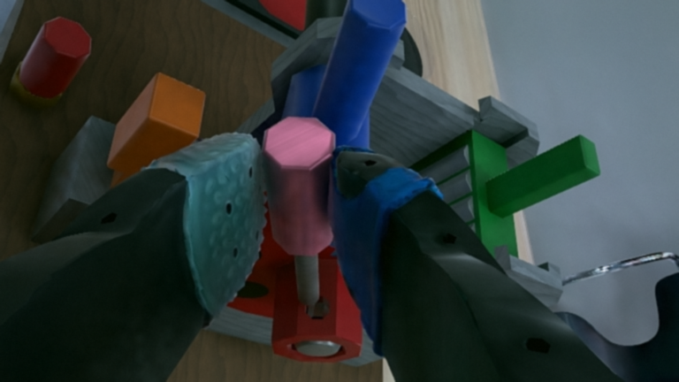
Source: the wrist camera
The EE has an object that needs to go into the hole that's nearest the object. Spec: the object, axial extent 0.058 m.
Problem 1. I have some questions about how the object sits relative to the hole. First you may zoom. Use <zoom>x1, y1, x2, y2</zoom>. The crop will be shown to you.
<zoom>240, 230, 340, 330</zoom>
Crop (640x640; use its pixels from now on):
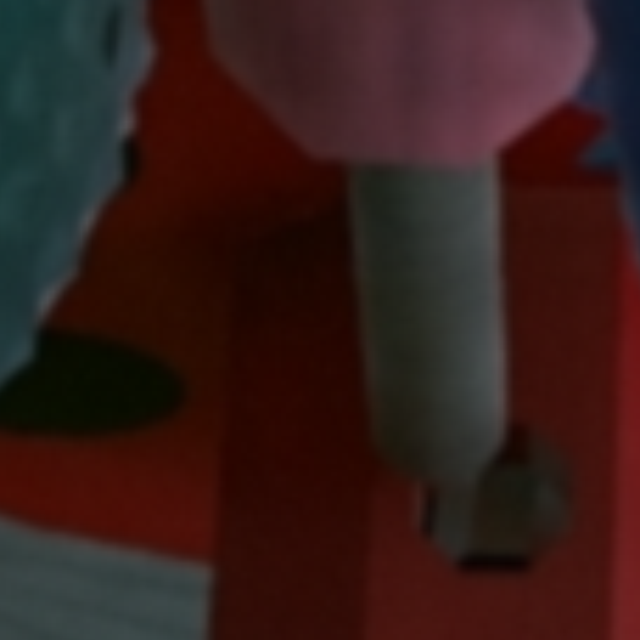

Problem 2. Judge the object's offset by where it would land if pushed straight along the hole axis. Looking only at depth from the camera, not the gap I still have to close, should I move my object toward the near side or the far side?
Toward the near side.

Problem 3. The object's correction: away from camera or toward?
Toward the camera.

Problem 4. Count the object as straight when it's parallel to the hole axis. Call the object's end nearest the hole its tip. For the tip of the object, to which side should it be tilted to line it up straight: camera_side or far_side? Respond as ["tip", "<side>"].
["tip", "far_side"]

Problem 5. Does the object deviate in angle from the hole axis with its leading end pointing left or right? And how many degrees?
1 deg right

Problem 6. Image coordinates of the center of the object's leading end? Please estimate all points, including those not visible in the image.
x=440, y=447

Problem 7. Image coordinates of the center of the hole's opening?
x=494, y=495

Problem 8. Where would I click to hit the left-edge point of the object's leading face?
x=380, y=449

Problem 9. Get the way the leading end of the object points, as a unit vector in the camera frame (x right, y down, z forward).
[-0.01, 0.59, 0.81]

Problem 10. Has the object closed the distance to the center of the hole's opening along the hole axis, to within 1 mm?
yes

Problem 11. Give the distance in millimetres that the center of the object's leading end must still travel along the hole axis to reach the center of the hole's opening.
0.9 mm

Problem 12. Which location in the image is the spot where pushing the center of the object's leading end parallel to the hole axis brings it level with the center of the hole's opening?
x=440, y=455

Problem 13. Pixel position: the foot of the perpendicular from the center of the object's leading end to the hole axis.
x=494, y=487
